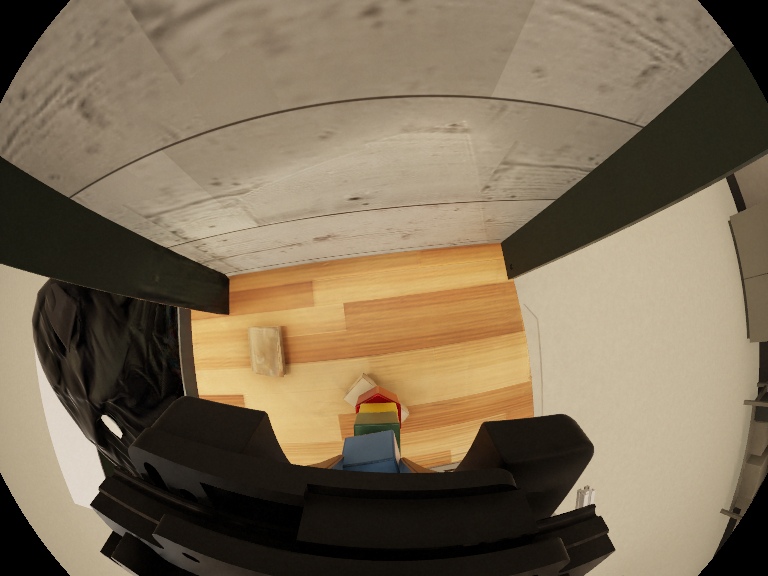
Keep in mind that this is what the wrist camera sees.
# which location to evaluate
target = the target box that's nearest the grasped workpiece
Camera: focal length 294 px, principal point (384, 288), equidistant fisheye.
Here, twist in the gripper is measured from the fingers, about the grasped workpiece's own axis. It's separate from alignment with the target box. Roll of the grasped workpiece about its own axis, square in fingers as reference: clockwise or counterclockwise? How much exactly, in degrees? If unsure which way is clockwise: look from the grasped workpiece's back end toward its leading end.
Counterclockwise, 16°
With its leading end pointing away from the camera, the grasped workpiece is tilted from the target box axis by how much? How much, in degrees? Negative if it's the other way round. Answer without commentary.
-14
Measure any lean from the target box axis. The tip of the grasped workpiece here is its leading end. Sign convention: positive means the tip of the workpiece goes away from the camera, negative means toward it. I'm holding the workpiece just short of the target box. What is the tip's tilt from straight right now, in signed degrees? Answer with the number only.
-14
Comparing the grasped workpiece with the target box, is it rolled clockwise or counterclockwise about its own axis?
Counterclockwise
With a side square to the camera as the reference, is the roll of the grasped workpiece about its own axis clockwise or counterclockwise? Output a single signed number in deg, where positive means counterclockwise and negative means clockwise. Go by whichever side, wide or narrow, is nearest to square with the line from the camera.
14
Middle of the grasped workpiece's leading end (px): (374, 453)
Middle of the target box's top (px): (377, 444)
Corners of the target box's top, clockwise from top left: (353, 424), (399, 423), (400, 463), (355, 464)
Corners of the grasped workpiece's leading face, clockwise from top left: (344, 437), (393, 428), (403, 467), (357, 475)
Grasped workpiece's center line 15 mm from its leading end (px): (374, 469)
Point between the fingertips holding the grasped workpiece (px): (369, 462)
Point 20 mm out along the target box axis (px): (377, 456)
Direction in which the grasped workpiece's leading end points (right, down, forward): [-0.01, -0.09, 1.00]
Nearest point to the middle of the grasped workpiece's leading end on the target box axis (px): (377, 452)
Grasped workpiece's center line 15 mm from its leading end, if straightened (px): (374, 463)
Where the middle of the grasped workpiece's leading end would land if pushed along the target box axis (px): (374, 445)
